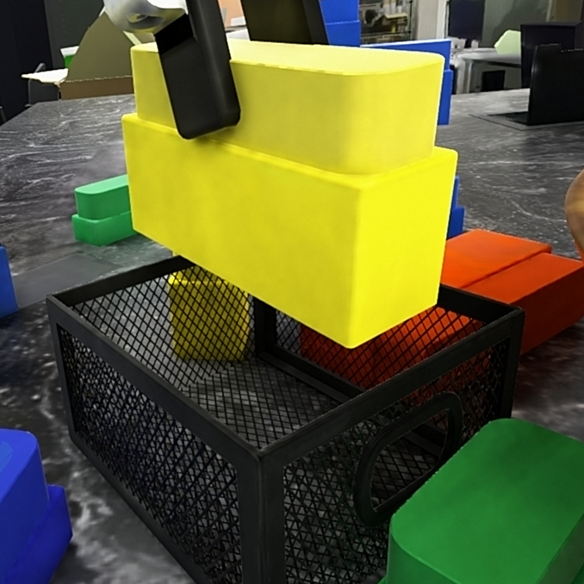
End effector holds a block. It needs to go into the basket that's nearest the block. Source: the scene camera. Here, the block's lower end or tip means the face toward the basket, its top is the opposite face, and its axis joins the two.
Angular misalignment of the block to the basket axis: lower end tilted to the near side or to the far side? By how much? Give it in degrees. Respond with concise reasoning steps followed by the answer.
If it were straight, the block would be seen about 69° from end-on
It's seen about 64° from end-on
Its top leans 69 - 64 = 5° to the near side, so its lower end points to the far side
So: 5° to the far side

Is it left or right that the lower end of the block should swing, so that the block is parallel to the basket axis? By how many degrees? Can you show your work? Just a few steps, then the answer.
Lower end at [260, 260]
50 mm back along its center line: [259, 83]
If it were straight, that would be at [254, 81]
The difference has a component of 4.0 px right
At about 3.93 px/mm, that's 4.0 / 3.93 = 1.0 mm
Its top leans asin(1.0 / 50) = 1° that way, so its lower end points left
So: 1° right

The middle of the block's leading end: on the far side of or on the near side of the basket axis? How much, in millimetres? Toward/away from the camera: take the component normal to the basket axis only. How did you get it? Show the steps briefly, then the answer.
Lower end at [260, 260], basket at [261, 302]
Gap along the axis ≈ 16.6 mm
Pushed straight in, it lands at [262, 311]
Its miss has a component of 8.4 px to the near side
Scale that way ≈ 1.42 px/mm
Offset = 8.4 / 1.42 = 5.9 mm
So: 5.9 mm to the near side
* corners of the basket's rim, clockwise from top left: [51, 296], [262, 229], [517, 311], [259, 453]
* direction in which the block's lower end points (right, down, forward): [0.07, 0.89, 0.45]
